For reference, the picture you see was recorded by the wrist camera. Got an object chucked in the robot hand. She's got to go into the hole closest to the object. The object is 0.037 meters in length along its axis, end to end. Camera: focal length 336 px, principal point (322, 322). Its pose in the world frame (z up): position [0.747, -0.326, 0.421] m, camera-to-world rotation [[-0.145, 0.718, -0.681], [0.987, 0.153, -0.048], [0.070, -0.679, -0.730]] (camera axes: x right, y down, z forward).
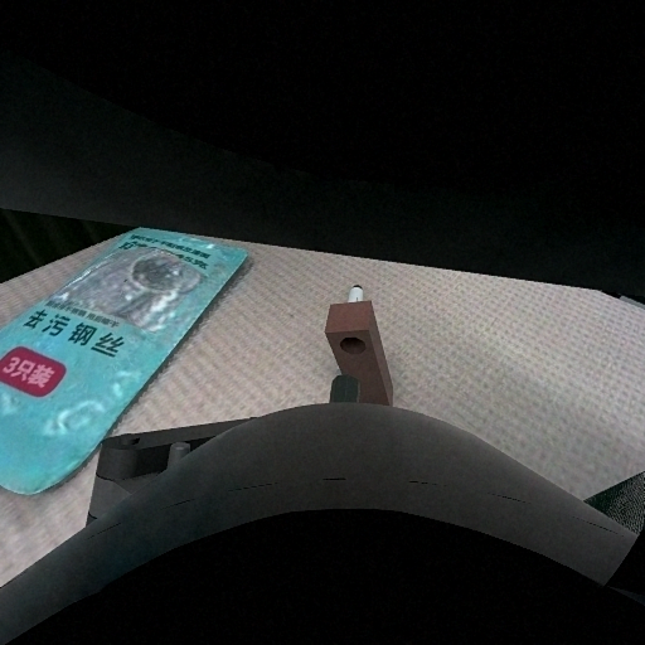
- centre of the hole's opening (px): (352, 345)
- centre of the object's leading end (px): (346, 383)
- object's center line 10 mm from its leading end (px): (344, 397)
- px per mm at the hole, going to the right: 1.6
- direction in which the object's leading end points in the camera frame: [0.14, -0.63, 0.76]
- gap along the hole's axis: 31.2 mm
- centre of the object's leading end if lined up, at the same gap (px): (347, 387)
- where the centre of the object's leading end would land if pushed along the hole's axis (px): (351, 341)

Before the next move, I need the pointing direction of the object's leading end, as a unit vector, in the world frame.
[-0.99, 0.01, -0.12]

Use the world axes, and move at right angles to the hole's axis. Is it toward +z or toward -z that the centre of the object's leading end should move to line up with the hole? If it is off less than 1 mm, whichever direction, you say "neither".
-z

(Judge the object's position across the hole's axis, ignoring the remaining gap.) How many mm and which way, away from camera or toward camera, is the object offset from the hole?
3.7 mm toward the camera.

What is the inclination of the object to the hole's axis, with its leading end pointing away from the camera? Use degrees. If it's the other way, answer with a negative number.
+7

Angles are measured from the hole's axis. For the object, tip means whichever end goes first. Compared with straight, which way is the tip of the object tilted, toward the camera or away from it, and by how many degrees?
Away from the camera, 7°

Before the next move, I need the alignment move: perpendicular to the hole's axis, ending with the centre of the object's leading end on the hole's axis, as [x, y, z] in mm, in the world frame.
[0.0, 1.1, -3.7]
